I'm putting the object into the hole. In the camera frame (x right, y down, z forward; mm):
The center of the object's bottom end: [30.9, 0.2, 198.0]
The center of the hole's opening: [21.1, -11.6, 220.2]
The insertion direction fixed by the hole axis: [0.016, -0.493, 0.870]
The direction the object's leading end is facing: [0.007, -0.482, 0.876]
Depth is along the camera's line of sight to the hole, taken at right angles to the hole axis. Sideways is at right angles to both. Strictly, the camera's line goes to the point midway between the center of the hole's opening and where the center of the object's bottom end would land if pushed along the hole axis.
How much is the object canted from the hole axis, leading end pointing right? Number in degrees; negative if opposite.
-1

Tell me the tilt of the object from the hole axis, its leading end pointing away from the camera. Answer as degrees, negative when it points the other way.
1

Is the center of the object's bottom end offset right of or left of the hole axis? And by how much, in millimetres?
Right, 10.1 mm
